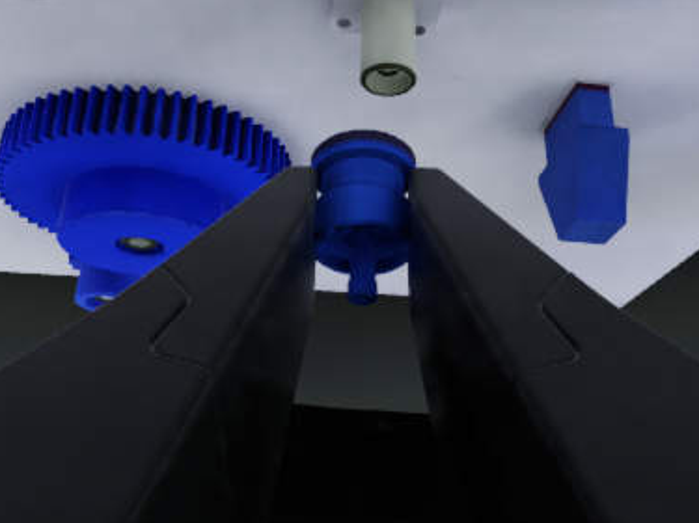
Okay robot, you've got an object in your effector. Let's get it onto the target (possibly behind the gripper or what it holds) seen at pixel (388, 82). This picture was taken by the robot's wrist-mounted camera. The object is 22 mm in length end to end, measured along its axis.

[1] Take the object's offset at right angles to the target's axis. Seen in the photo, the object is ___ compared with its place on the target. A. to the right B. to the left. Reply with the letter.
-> B
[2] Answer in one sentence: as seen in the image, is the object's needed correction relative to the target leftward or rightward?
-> Its needed correction is rightward.
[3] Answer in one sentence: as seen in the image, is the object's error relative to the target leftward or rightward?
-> Its error is leftward.
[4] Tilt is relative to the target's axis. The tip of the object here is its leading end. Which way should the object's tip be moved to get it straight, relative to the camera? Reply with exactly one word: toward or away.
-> toward
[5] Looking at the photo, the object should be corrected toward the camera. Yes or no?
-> No
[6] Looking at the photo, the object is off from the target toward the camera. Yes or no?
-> Yes
